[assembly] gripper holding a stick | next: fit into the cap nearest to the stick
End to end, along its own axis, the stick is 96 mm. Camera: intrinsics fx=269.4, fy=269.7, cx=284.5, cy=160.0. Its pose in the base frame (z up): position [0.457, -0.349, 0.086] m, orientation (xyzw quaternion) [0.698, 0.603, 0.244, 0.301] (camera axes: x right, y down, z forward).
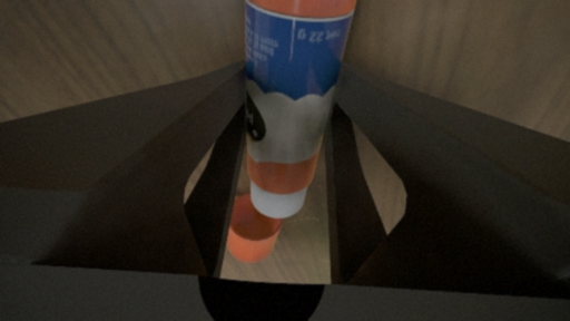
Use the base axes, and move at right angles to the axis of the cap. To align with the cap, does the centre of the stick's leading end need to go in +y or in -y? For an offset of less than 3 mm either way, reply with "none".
-y

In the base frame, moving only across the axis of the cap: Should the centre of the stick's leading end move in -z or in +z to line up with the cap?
+z

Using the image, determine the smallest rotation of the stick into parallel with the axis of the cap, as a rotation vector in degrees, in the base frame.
[0, 0, -5]

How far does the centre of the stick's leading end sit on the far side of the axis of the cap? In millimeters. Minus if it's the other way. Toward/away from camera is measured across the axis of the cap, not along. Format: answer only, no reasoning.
2.4

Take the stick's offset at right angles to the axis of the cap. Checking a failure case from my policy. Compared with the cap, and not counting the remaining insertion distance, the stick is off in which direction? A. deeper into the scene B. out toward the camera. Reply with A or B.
A

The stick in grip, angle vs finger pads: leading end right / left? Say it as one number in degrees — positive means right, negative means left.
0

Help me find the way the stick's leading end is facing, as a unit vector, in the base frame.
[0.97, -0.24, 0.00]

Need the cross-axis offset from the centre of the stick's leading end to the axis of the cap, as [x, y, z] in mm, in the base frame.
[-2.8, -8.2, 1.5]

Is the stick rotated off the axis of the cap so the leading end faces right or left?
right

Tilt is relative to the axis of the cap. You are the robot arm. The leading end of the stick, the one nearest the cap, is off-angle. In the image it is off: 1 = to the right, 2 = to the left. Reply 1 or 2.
1

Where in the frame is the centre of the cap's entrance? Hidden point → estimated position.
(255, 214)

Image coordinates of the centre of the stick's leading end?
(277, 195)

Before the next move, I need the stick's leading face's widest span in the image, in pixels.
54 px

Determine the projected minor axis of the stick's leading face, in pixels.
43 px

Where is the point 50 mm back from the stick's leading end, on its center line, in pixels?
(288, 100)

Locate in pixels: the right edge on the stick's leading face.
(304, 199)

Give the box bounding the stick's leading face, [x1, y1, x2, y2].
[250, 175, 304, 218]

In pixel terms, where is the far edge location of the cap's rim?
(260, 194)

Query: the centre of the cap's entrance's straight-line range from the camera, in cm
13.4 cm

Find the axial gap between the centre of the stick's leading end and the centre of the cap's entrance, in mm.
15.6 mm

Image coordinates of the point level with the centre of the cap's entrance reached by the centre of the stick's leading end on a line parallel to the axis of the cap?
(272, 214)

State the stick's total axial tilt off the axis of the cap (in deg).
5 degrees
